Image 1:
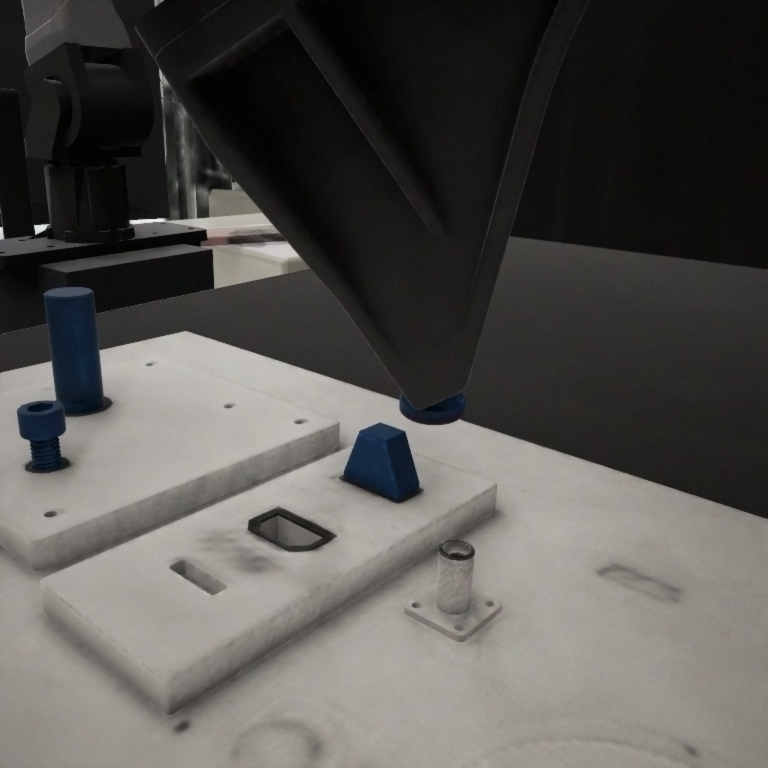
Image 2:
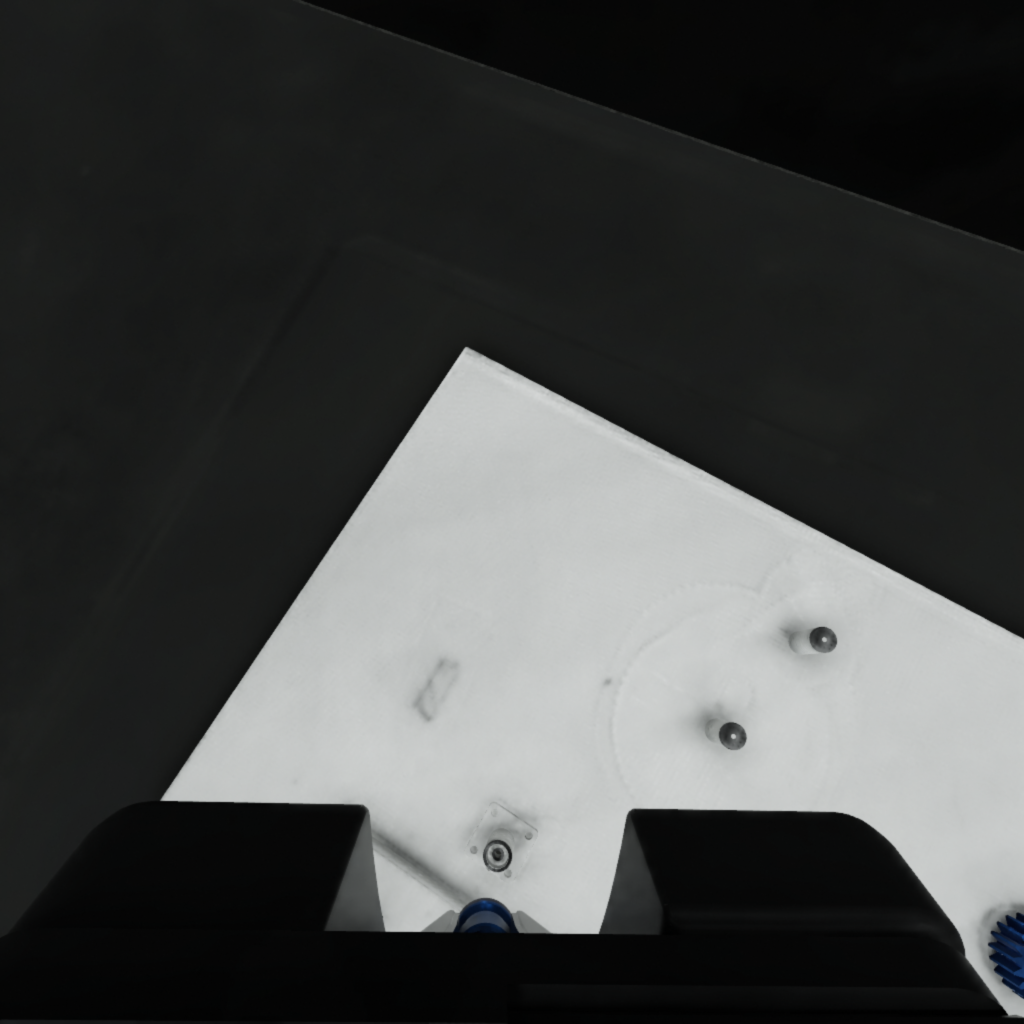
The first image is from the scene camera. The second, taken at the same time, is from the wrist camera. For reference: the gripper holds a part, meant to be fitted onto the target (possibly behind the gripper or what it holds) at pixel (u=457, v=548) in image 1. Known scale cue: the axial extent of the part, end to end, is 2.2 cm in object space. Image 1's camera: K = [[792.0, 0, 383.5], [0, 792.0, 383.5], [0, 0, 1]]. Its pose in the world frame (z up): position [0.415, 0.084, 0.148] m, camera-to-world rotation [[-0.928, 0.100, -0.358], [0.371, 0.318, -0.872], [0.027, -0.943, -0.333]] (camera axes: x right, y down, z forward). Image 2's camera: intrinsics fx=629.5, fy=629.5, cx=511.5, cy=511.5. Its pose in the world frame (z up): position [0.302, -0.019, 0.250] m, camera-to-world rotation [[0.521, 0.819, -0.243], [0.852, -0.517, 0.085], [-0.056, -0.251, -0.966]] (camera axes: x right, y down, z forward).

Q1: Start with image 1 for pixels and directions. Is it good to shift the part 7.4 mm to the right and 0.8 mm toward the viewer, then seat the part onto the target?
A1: Not yet. Swing the part's back end 5° away from the viewer, pivoting on its leading end. Then make that move, and guide it straight on.
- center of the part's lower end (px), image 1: [432, 410]
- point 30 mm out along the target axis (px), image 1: [464, 429]
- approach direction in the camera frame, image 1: [-0.03, 0.94, 0.33]
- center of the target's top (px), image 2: [497, 856]
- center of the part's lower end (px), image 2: [484, 931]
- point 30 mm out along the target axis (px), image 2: [487, 891]
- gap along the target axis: 33.5 mm
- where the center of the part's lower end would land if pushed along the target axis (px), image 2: [496, 885]
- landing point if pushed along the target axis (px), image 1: [425, 544]
